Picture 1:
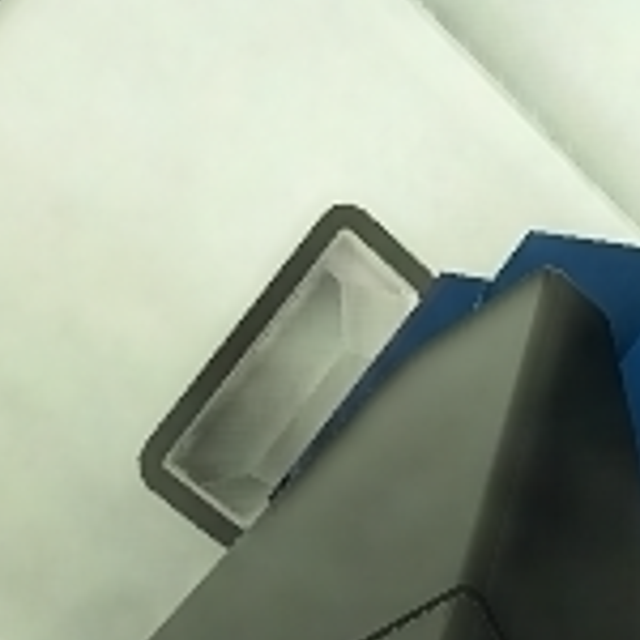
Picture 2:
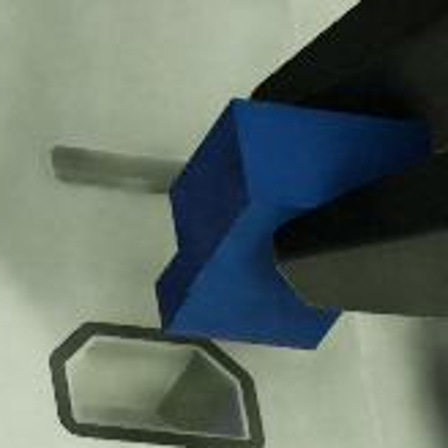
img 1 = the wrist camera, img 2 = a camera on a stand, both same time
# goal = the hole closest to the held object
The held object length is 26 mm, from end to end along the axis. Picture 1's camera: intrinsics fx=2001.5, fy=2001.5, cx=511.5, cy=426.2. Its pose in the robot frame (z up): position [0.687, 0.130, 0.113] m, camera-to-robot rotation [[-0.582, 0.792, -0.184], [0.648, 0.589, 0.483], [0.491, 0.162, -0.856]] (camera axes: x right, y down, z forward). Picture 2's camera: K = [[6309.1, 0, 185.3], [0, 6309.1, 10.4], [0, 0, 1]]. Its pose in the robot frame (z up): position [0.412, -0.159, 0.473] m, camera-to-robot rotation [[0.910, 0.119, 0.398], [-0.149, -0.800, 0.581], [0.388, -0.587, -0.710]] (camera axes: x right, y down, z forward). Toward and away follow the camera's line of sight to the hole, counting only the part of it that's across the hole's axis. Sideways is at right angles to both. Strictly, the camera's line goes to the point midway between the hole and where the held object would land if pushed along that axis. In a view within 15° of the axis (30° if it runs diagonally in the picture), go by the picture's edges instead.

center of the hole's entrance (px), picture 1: (314,394)
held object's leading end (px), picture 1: (403,425)
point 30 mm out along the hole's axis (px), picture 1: (544,478)
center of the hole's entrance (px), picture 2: (154,385)
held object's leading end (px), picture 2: (233,308)
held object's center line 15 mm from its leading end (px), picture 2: (293,225)
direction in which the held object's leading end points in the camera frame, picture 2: [-0.39, 0.58, 0.72]
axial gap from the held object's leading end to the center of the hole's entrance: 17.7 mm
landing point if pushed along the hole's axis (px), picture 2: (164,405)
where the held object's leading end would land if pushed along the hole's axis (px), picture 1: (282,381)
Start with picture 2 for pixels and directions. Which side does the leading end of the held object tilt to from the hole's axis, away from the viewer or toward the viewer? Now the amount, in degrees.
1° away
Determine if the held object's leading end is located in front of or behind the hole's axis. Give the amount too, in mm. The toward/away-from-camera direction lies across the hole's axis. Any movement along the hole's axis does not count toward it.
1.4 mm in front
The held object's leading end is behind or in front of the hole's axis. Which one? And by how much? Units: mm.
1.4 mm in front
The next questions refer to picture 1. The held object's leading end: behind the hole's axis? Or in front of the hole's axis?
in front
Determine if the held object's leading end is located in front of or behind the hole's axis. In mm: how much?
2.4 mm in front
